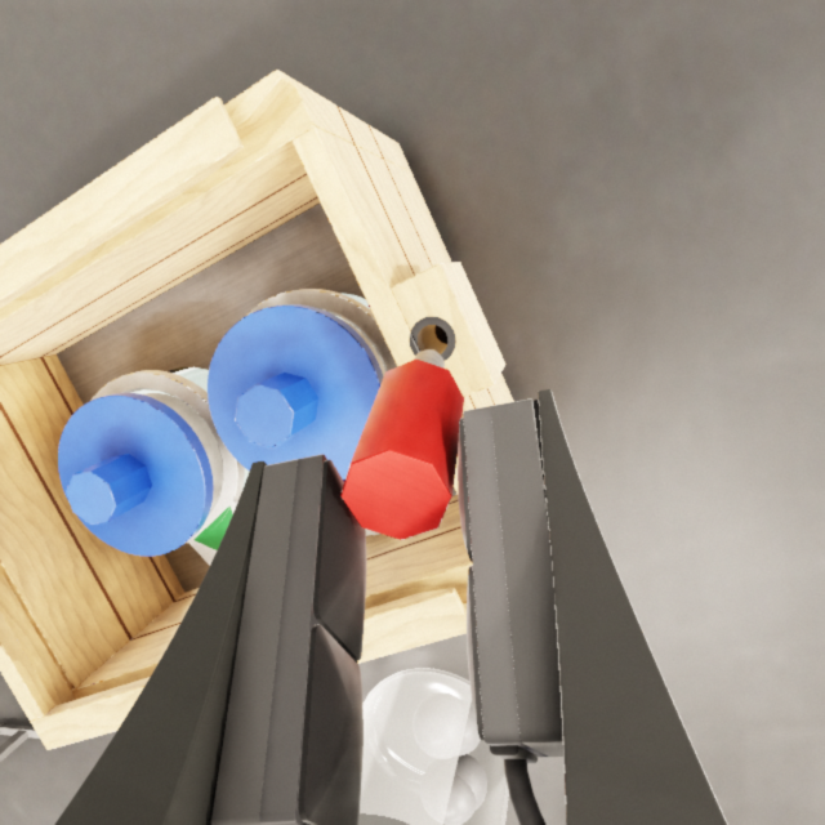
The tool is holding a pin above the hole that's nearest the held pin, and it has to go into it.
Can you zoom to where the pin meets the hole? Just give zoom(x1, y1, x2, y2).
zoom(380, 280, 560, 460)
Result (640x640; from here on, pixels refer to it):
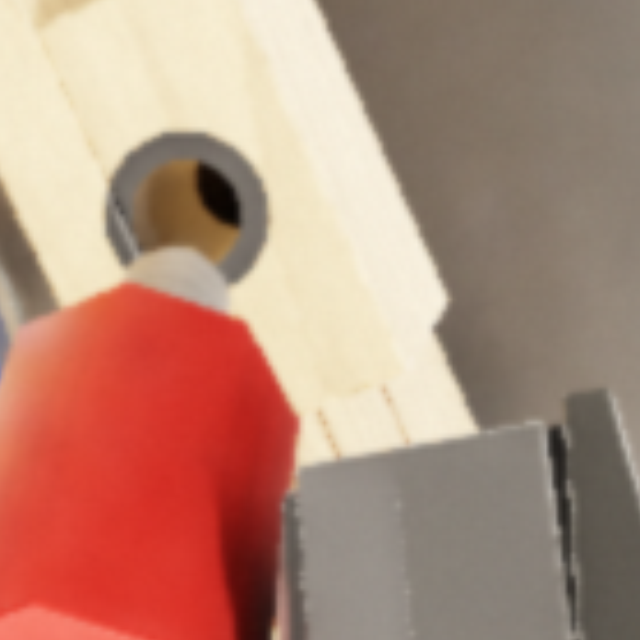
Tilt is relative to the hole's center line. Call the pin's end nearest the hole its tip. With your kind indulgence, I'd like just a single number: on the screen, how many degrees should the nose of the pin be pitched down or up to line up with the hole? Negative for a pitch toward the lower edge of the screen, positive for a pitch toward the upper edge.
-14.8°
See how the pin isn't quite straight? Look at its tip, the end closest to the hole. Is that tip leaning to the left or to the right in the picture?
Left
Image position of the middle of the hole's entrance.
[185, 215]
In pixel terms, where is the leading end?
[181, 269]
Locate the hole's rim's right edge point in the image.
[241, 217]
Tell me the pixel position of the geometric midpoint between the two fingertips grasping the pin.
[119, 633]
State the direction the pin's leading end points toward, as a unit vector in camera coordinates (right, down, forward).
[0.13, -0.49, 0.86]
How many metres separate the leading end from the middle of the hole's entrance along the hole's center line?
Can't tell exactly when looking along the axis: roughly 0.018 to 0.033 m. A side view would settle it.
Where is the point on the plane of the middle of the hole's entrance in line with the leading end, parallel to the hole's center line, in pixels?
[253, 217]
